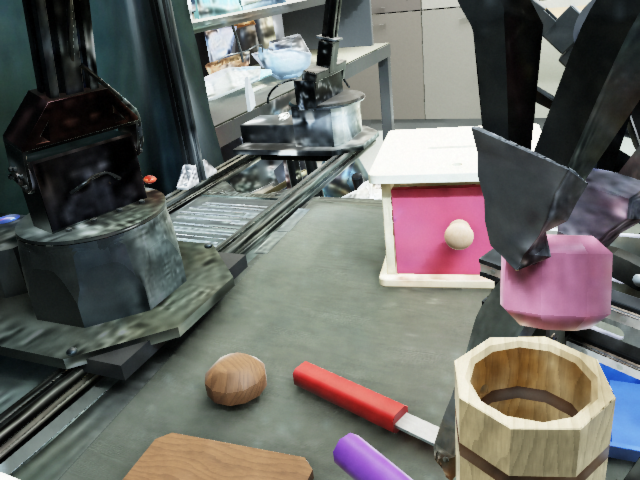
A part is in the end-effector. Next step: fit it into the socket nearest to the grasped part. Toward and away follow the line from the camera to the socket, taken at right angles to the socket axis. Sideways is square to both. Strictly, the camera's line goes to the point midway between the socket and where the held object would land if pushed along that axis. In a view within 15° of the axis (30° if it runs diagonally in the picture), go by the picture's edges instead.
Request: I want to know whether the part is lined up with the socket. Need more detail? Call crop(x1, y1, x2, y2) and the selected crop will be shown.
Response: crop(330, 170, 640, 480)
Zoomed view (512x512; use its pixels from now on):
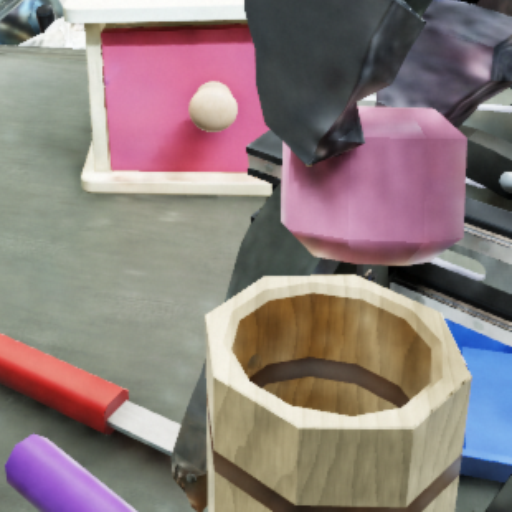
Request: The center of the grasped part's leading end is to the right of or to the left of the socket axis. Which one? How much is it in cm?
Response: Right, 0.50 cm
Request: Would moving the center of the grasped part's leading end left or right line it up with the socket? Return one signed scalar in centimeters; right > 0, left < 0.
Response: -0.50
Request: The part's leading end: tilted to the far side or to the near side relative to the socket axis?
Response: Near side
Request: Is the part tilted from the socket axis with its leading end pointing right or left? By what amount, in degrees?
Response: Right, 1.3°
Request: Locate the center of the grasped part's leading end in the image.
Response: (366, 255)
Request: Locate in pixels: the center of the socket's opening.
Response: (331, 344)
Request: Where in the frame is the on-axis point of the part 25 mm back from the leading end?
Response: (371, 107)
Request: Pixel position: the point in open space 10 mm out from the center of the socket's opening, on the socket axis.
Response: (333, 297)
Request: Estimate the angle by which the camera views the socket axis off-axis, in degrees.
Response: 52.6°
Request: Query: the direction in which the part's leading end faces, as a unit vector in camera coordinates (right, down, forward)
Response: [-0.02, 1.00, 0.03]
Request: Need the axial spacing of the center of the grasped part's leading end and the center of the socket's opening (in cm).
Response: 1.84 cm
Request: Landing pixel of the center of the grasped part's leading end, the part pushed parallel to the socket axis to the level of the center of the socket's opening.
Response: (361, 343)
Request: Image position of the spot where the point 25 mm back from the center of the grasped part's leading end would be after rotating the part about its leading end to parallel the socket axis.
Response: (375, 121)
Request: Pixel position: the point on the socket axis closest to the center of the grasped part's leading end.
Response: (335, 256)
